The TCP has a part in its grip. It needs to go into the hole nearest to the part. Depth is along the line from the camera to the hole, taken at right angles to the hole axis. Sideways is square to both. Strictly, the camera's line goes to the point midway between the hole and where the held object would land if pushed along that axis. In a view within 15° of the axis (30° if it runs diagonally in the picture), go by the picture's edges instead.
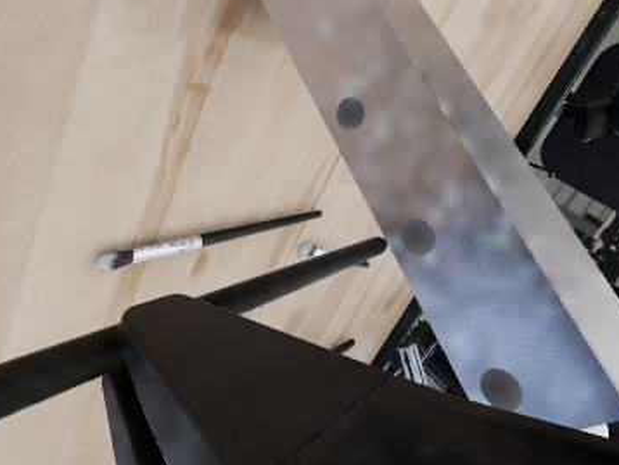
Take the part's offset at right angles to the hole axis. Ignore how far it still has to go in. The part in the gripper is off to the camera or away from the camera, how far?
Away from the camera, 9.3 mm.
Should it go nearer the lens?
Yes
